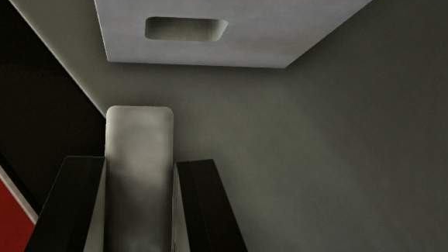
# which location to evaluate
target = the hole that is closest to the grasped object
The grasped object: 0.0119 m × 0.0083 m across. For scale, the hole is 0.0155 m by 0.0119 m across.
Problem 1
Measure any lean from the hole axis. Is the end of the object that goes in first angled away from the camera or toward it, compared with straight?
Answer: toward

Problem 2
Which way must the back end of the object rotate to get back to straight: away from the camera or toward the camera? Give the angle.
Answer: Toward the camera, 5°
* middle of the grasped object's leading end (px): [140, 107]

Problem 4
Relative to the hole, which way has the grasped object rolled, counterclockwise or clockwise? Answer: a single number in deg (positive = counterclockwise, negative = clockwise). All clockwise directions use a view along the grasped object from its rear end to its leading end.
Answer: +1
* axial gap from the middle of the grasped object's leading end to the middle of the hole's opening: 15.7 mm
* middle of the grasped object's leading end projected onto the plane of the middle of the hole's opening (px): [142, 28]

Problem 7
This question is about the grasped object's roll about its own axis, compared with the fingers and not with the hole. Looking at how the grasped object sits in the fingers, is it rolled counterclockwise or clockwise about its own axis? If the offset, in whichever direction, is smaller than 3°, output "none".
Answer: none
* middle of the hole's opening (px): [184, 30]
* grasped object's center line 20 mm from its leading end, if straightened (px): [136, 221]
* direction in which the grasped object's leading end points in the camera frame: [0.02, -0.99, 0.16]
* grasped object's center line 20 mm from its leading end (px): [137, 219]
